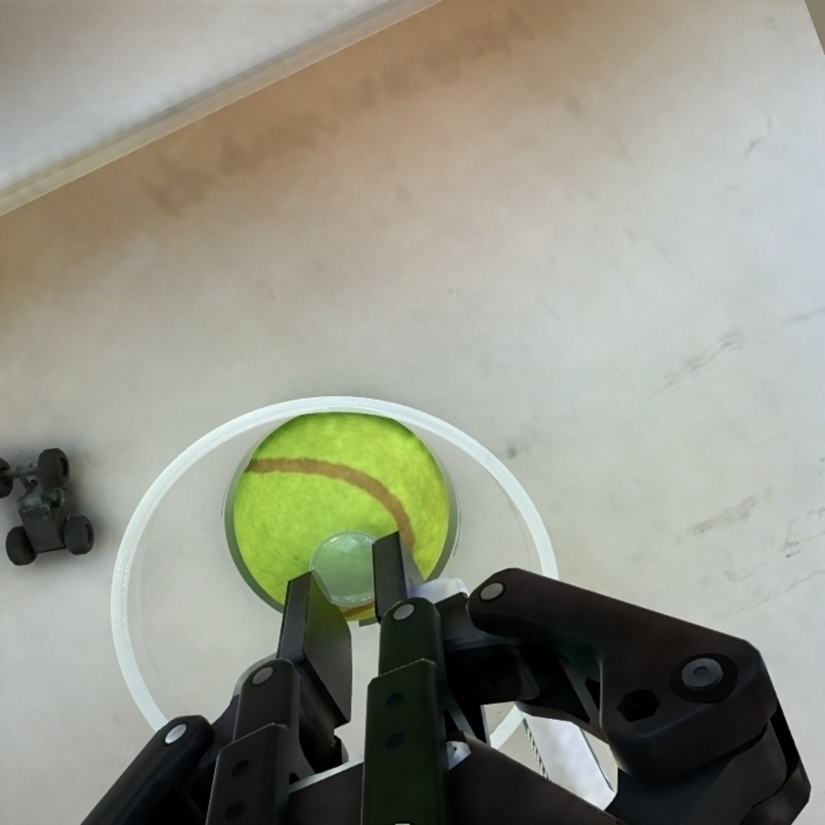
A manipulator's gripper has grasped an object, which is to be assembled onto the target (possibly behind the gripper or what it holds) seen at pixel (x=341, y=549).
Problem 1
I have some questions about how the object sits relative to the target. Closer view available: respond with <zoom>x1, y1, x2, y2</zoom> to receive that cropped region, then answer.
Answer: <zoom>260, 470, 410, 620</zoom>
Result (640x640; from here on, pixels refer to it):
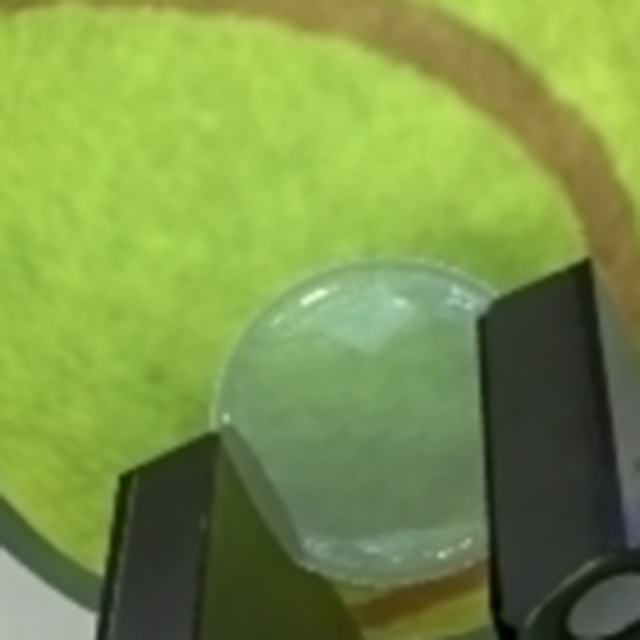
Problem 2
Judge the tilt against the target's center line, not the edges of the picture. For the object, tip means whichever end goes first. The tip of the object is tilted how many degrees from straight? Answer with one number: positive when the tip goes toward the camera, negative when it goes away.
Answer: +6°
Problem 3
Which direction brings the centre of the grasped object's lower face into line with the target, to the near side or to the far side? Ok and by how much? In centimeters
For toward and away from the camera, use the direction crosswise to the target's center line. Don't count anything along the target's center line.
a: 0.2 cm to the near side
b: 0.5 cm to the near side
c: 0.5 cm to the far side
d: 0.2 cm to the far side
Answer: a
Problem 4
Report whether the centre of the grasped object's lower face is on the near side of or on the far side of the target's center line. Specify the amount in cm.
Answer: 0.2 cm to the far side
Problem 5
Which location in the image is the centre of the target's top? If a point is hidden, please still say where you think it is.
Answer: x=346, y=339
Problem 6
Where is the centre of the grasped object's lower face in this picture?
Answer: x=388, y=399
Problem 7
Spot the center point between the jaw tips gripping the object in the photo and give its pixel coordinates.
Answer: x=434, y=494
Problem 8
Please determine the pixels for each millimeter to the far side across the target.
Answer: 15.5
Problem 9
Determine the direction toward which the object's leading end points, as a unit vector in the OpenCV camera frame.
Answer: [-0.07, -0.28, 0.96]
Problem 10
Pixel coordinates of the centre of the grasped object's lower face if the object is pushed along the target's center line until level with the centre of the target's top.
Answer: x=388, y=365
